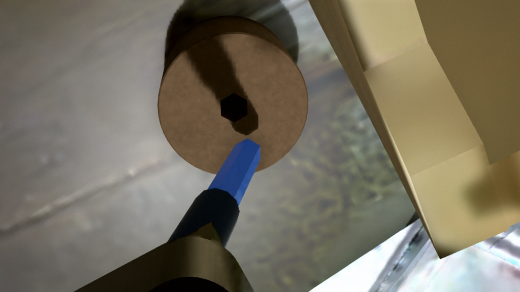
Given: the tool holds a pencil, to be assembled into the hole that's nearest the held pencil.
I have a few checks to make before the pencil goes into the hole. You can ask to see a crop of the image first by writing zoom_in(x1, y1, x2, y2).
zoom_in(170, 60, 340, 230)
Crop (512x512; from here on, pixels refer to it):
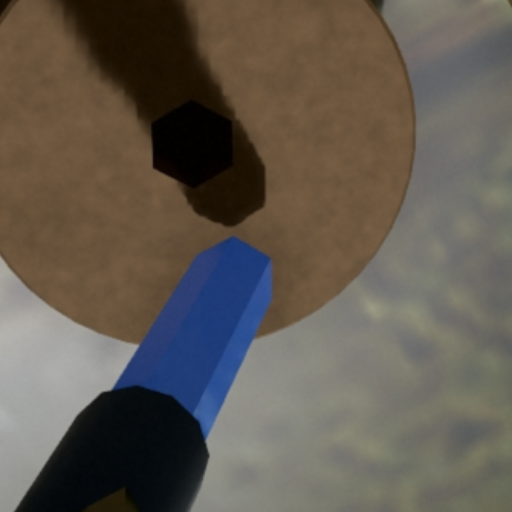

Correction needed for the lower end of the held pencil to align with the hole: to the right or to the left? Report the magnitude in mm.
1.6 mm left

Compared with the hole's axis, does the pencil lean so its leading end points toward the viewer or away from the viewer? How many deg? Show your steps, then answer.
Leading end at (234, 277)
50 mm back along its center line: (125, 477)
If it were straight, that would be at (283, 504)
The difference has a component of 48.5 px toward the viewer
At about 10.83 px/mm, that's 48.5 / 10.83 = 4.5 mm
Its back end leans asin(4.5 / 50) = 5° that way, so its leading end points away from the viewer
Answer: 5° away

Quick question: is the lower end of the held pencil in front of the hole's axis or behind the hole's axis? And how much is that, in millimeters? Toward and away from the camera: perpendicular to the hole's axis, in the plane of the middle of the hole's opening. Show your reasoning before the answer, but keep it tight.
Leading end at (234, 277), hole at (192, 144)
Gap along the axis ≈ 14.4 mm
Pushed straight in, it lands at (224, 230)
Its miss has a component of 90.8 px away from the viewer
Scale that way ≈ 8.25 px/mm
Offset = 90.8 / 8.25 = 11.0 mm
Answer: 11.0 mm behind

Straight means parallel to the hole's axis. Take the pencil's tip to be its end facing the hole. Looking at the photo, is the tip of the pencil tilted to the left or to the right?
To the right.

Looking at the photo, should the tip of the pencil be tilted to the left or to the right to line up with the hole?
To the left.

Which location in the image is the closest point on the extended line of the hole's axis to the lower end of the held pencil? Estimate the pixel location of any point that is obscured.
(200, 185)
